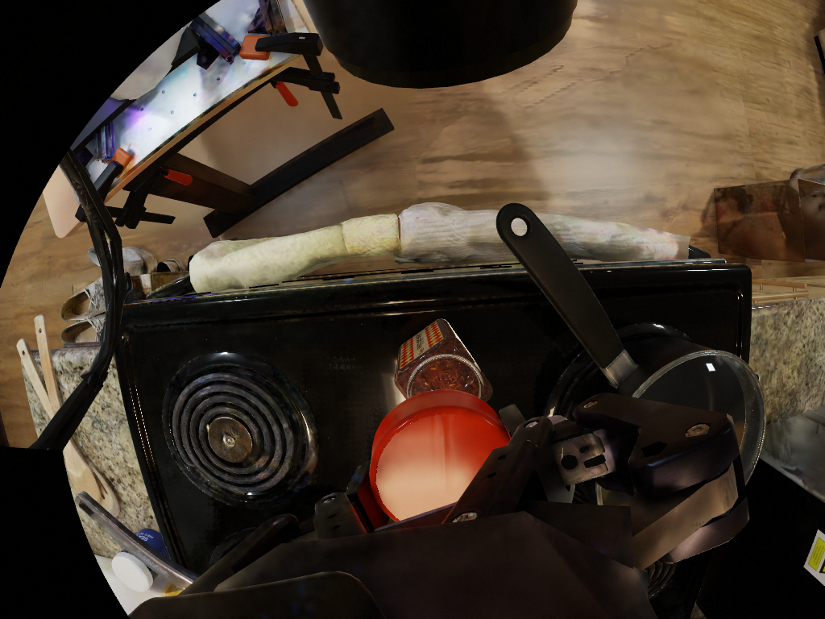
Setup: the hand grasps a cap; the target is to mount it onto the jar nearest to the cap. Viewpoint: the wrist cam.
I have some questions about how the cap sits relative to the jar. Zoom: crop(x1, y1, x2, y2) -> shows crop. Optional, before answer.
crop(270, 280, 550, 560)
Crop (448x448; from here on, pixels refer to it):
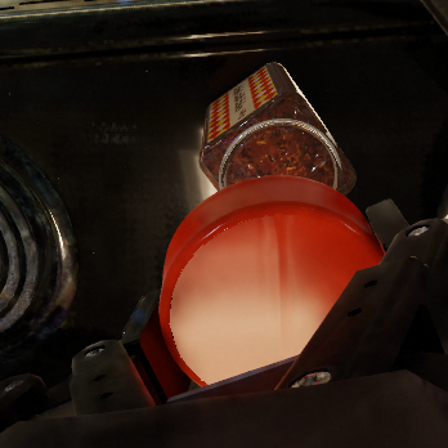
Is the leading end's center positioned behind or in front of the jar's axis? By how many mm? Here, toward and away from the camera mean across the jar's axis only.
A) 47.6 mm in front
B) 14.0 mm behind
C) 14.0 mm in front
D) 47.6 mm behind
C
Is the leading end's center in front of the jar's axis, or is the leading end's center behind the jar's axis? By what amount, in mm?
In front, 14.0 mm
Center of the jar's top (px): (284, 193)
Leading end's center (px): (273, 276)
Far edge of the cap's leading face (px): (292, 364)
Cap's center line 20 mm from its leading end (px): (279, 312)
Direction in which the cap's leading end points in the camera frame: [-0.01, -0.11, 0.99]
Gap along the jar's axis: 103.8 mm
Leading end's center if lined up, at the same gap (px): (317, 314)
